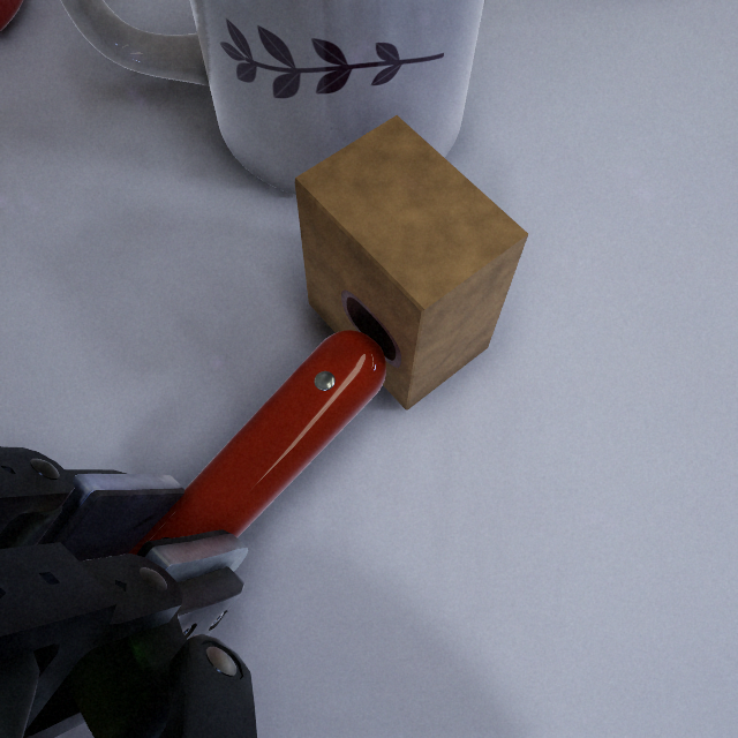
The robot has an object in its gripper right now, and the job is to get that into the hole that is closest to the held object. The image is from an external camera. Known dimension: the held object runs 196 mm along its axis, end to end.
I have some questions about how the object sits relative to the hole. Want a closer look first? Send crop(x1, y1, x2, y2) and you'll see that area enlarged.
crop(150, 200, 490, 540)
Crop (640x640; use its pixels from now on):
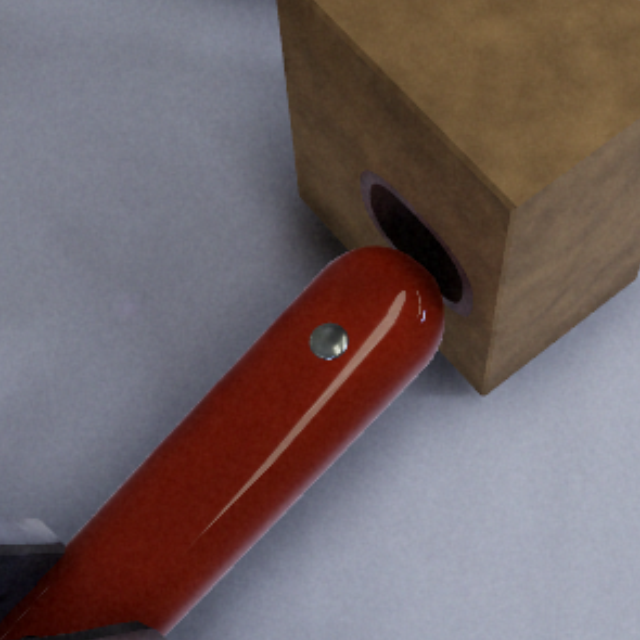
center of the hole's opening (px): (415, 243)
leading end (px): (421, 268)
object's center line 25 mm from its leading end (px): (289, 407)
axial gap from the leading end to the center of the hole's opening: 2 mm

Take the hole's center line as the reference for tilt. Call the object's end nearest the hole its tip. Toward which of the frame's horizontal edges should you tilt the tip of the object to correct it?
Toward the bottom edge
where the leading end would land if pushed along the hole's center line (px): (431, 261)
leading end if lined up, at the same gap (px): (405, 250)

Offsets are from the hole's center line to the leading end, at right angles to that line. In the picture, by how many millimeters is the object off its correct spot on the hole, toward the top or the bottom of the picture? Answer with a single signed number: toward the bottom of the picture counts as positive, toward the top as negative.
+3 mm

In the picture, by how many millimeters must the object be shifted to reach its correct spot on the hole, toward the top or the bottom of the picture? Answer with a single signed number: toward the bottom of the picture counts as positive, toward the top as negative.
-3 mm
